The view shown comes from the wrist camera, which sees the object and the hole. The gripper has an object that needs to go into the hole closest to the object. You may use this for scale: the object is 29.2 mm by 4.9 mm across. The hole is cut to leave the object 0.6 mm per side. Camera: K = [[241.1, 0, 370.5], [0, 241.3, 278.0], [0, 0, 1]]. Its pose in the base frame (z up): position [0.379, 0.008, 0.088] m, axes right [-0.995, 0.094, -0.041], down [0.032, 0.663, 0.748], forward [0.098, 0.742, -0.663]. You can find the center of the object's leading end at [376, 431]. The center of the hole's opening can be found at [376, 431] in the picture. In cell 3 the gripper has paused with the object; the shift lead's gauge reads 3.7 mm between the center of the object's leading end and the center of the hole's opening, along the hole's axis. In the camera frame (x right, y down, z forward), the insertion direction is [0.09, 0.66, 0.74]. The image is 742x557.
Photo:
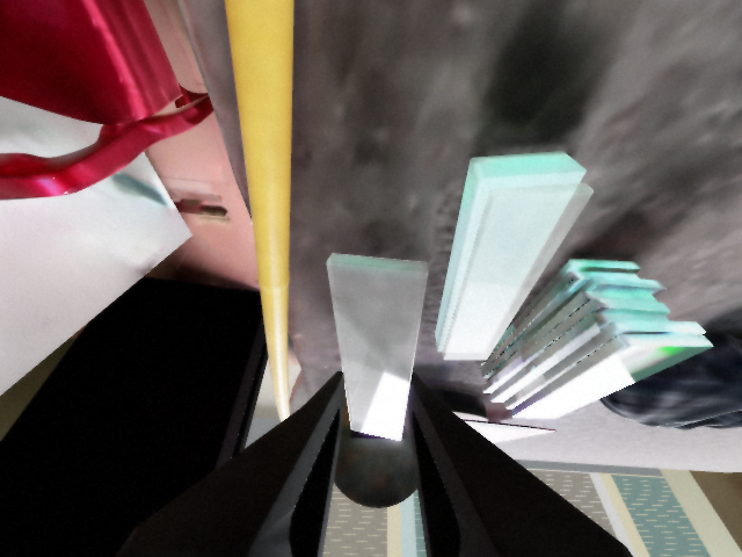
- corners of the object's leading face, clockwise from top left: [353, 421], [401, 431], [401, 441], [351, 430]
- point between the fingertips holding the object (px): [376, 382]
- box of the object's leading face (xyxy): [351, 421, 401, 441]
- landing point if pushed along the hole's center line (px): [376, 432]
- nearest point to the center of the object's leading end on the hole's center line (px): [376, 430]
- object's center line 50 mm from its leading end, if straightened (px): [367, 408]
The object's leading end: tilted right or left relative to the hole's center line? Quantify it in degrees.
left, 4.6°
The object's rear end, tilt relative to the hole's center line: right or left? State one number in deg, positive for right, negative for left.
4.6
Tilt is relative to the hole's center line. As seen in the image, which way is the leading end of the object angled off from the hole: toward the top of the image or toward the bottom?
bottom
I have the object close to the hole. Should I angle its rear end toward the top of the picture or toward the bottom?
Bottom
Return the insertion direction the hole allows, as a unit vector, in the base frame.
[0.00, 1.00, 0.00]
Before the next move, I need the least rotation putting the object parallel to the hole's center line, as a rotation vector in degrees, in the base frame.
[-11, 0, 4]
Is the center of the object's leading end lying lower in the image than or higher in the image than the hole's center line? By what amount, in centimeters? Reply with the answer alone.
0.0 cm
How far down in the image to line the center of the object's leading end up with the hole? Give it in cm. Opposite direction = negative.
0.0
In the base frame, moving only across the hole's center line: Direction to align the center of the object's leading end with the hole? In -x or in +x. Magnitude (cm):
0.0 cm
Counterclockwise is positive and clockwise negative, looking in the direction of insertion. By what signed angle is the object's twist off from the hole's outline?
-9.1°
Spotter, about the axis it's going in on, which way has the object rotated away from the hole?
Clockwise
